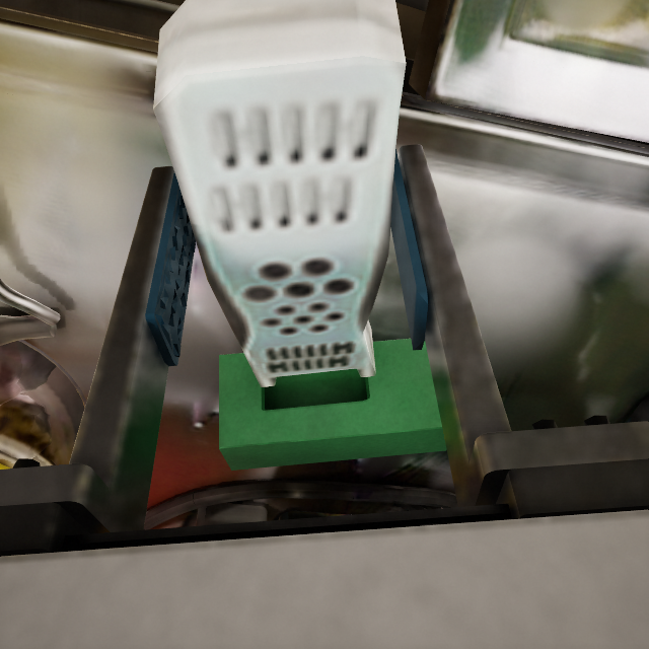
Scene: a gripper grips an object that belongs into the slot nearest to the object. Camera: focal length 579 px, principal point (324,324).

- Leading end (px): (316,358)
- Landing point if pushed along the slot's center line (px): (318,380)
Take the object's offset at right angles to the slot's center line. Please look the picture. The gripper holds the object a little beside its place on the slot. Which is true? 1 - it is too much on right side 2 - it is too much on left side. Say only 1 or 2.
1
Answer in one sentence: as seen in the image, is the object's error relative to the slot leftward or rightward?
Its error is rightward.
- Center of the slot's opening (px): (314,381)
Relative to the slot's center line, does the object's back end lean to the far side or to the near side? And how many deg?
3° to the near side
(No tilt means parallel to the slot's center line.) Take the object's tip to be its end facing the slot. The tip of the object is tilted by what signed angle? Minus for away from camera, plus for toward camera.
-3°
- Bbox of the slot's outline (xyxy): [259, 352, 371, 410]
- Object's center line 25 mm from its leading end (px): (314,336)
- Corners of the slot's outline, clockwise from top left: (259,362), (365,352), (371,400), (261,410)
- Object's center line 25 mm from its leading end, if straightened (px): (315,333)
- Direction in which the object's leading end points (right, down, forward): [0.03, 0.44, 0.90]
